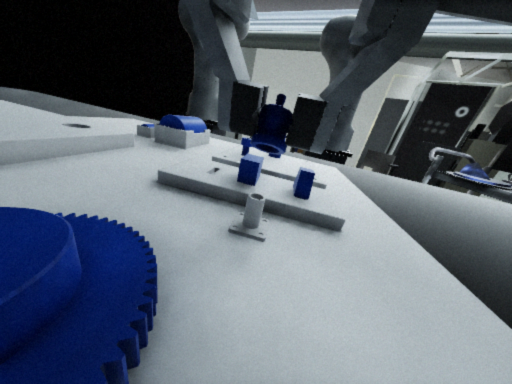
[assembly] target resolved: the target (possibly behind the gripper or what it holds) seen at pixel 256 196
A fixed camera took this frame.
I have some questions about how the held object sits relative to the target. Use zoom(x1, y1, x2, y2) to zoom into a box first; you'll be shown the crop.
zoom(160, 80, 330, 250)
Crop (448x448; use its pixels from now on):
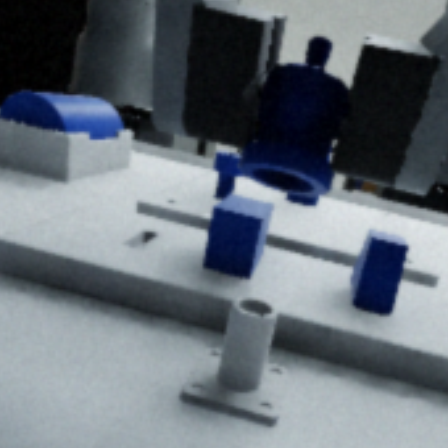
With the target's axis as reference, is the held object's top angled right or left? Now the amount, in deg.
2 deg right
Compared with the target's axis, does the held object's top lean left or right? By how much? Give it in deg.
2 deg right
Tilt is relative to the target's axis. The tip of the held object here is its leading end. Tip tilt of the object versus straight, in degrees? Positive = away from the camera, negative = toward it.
-23°
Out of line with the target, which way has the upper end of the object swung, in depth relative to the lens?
Away from the lens
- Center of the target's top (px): (255, 306)
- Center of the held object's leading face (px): (283, 181)
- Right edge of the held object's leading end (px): (329, 193)
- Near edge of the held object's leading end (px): (287, 167)
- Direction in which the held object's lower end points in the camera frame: [-0.26, 0.96, -0.01]
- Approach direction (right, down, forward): [-0.20, 0.90, 0.38]
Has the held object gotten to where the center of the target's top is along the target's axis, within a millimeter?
No
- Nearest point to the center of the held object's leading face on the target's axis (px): (284, 179)
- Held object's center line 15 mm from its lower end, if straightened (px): (307, 74)
